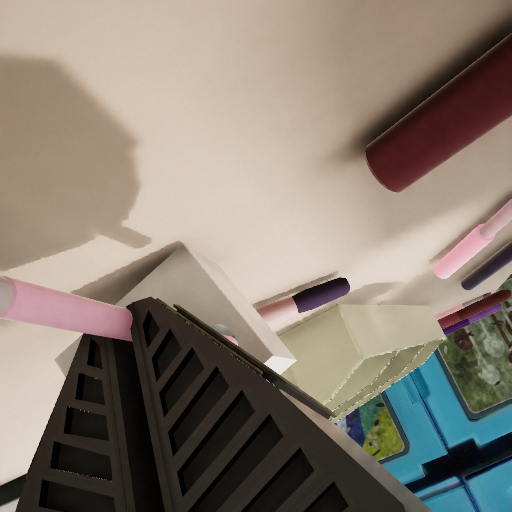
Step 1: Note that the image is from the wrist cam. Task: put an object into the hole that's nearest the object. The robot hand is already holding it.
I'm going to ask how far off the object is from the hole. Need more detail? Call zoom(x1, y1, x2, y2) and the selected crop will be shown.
zoom(160, 300, 280, 420)
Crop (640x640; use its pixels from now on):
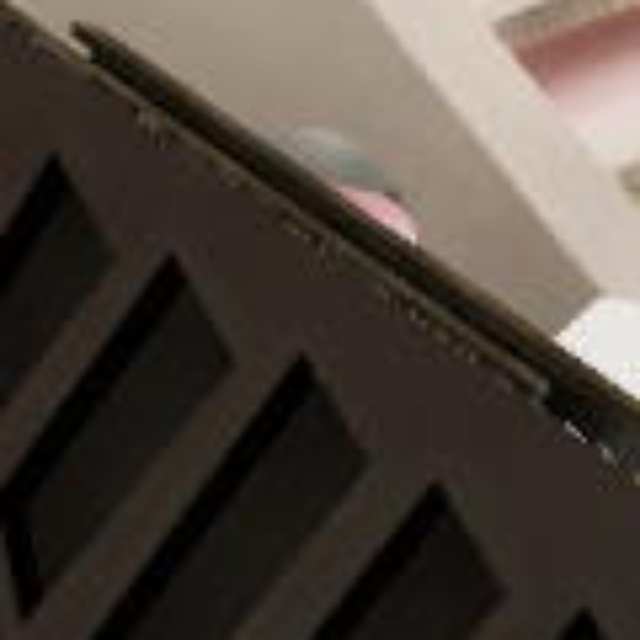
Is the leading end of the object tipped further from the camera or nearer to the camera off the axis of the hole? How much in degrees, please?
Unclear from this view: somewhere between 28° nearer and 9° further. A closer look or another angle would help.
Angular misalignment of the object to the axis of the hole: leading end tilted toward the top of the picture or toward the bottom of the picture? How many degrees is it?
Hard to tell from this view: somewhere between 24° up and 13° down. I'd look again from closer, or from another side.
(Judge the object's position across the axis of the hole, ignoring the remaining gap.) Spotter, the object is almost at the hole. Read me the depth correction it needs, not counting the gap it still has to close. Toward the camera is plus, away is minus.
-4.8 mm
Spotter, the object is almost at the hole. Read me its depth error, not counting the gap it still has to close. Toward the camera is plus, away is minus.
+4.8 mm
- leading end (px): [371, 252]
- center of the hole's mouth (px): [305, 231]
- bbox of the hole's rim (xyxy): [209, 129, 403, 335]
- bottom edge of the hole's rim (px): [285, 333]
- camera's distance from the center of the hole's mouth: 12.3 cm
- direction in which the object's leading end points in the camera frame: [0.34, 0.24, 0.91]
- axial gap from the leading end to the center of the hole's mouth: 5.9 mm
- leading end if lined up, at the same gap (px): [258, 222]
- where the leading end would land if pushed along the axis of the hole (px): [414, 260]
